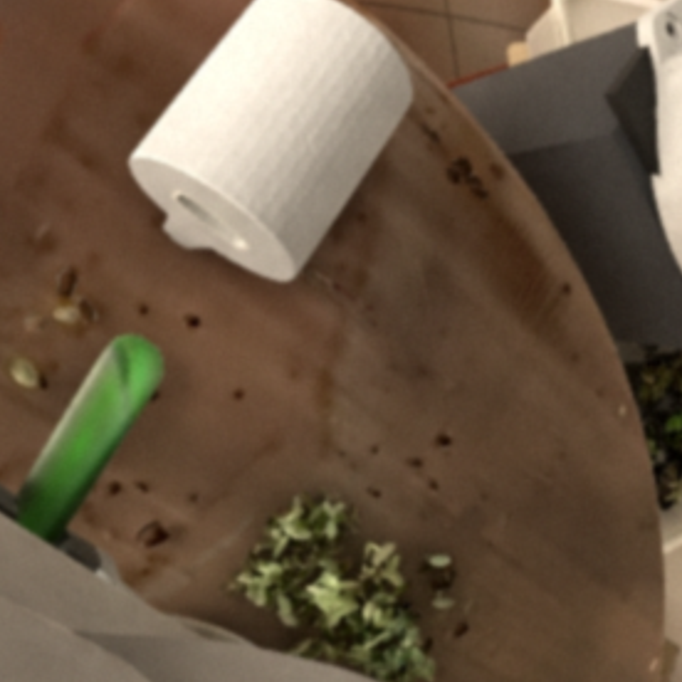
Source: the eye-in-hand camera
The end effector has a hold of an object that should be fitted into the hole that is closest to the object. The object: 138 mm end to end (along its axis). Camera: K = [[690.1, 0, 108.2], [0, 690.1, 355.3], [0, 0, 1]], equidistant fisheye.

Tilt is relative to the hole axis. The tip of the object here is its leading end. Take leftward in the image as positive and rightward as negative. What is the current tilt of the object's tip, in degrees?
3°

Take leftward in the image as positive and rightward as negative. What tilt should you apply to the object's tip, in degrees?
-3°

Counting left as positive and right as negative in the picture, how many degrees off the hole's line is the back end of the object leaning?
-3°

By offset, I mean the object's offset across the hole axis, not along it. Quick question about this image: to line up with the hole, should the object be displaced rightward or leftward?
It should be displaced leftward.

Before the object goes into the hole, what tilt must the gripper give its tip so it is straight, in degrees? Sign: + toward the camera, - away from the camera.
+9°
